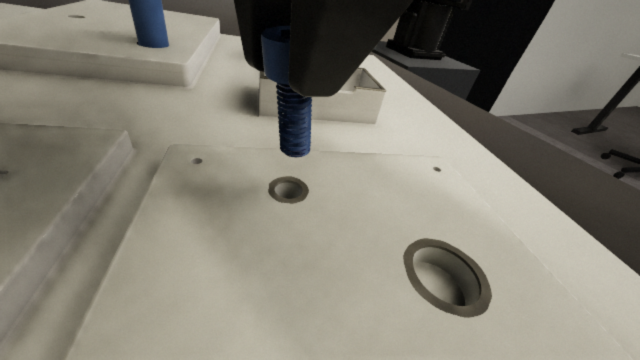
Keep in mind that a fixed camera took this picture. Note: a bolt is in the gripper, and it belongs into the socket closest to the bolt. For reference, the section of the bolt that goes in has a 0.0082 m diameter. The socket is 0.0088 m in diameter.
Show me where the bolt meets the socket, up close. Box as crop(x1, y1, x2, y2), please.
crop(170, 70, 370, 270)
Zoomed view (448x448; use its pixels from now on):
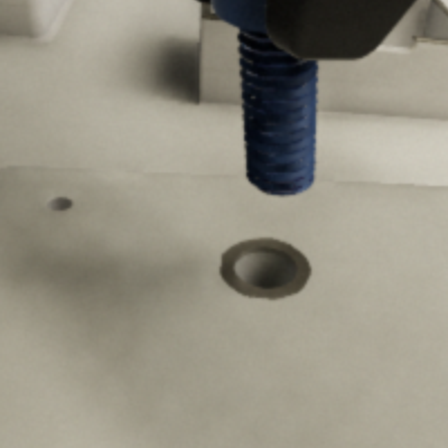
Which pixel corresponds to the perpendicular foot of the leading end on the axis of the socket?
(277, 169)
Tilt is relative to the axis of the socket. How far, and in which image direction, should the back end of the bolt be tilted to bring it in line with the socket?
7° to the right
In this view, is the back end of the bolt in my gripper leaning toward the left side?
Yes
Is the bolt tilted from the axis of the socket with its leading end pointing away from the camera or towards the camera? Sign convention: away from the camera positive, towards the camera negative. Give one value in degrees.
5
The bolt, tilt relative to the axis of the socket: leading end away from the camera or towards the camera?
Away
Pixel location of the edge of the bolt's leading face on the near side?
(278, 198)
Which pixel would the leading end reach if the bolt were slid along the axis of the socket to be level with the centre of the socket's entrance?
(268, 274)
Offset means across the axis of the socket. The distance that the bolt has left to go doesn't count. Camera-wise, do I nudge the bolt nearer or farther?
farther
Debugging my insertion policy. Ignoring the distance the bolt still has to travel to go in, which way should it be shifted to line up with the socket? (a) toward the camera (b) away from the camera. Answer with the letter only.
b
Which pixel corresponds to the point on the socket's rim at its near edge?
(263, 288)
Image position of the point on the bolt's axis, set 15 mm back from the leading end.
(278, 59)
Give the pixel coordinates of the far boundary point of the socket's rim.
(268, 247)
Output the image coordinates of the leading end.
(280, 176)
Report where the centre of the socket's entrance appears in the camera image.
(266, 266)
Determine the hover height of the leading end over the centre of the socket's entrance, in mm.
15.8 mm
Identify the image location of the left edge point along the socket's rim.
(234, 263)
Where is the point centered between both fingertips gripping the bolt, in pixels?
(283, 29)
